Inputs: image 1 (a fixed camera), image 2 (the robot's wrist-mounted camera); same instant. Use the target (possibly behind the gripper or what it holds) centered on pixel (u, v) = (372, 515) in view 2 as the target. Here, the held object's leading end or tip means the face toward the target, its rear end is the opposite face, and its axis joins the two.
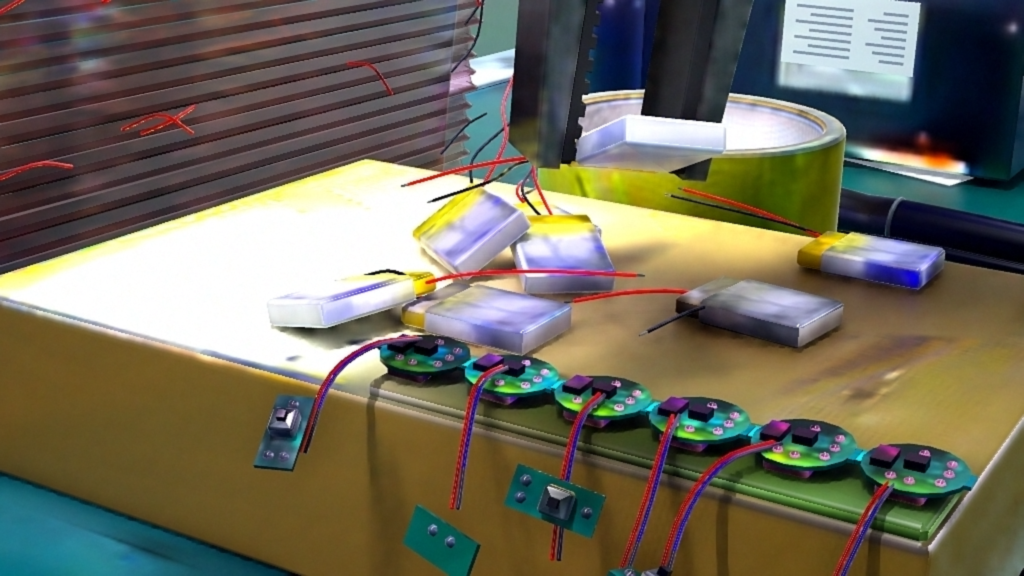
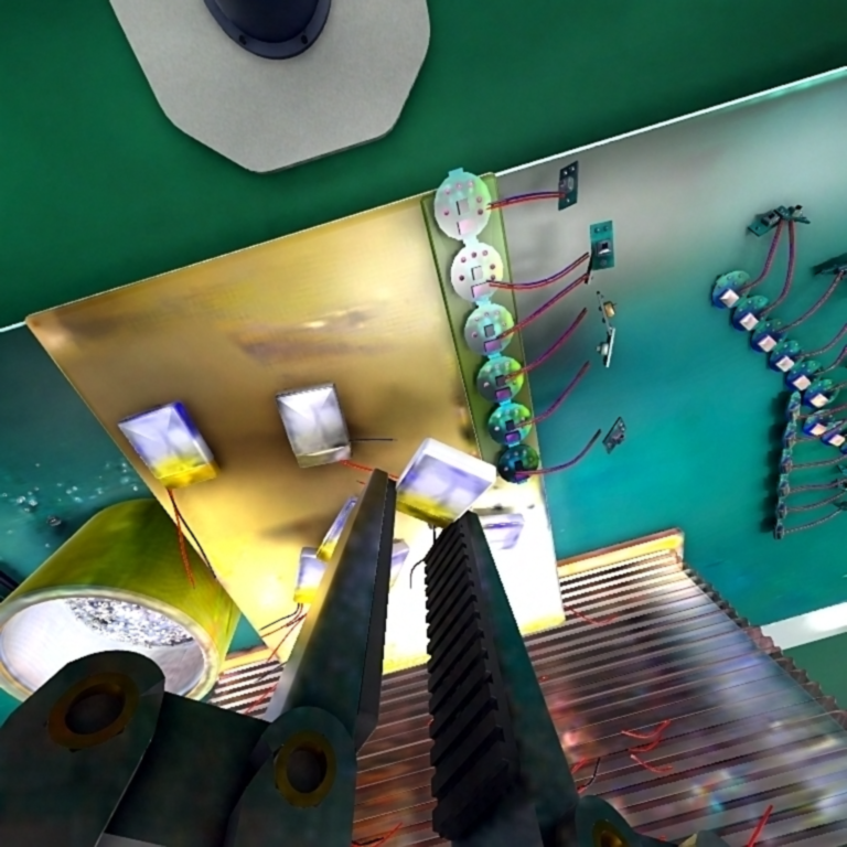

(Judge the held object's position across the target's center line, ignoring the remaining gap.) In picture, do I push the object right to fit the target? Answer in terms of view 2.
No
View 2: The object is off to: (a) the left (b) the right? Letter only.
b
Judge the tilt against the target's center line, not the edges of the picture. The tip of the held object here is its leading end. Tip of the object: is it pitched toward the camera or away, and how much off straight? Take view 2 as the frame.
Toward, 17°
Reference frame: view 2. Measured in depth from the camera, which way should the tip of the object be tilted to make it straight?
Away from the camera
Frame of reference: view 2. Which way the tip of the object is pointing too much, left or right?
It points too much to the right.
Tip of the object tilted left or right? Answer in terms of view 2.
Right
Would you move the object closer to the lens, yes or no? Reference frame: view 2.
No
